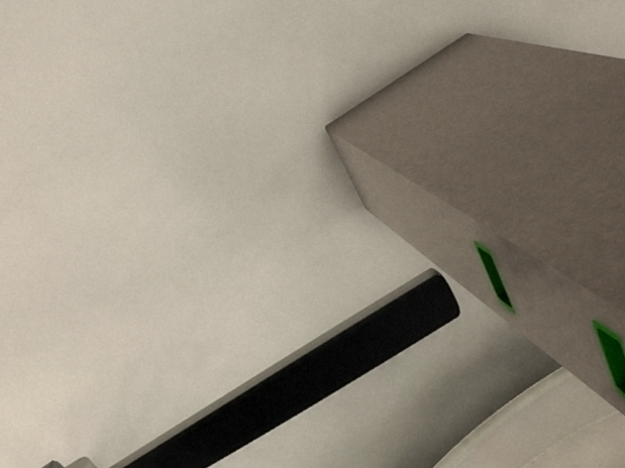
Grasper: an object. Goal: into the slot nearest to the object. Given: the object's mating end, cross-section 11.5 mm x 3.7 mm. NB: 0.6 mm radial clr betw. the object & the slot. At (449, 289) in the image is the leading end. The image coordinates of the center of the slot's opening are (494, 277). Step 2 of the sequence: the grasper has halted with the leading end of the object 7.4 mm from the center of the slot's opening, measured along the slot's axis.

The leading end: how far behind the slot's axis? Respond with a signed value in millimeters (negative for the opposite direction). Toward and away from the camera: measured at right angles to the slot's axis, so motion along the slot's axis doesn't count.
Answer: 1.6
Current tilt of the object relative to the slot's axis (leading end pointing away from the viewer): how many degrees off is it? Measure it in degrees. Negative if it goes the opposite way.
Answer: -1.6
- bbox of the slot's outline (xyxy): [476, 245, 512, 308]
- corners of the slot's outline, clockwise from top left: (476, 245), (490, 255), (512, 308), (498, 297)
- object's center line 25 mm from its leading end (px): (331, 359)
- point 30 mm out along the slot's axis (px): (349, 362)
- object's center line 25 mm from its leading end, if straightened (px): (331, 358)
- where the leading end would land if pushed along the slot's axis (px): (485, 268)
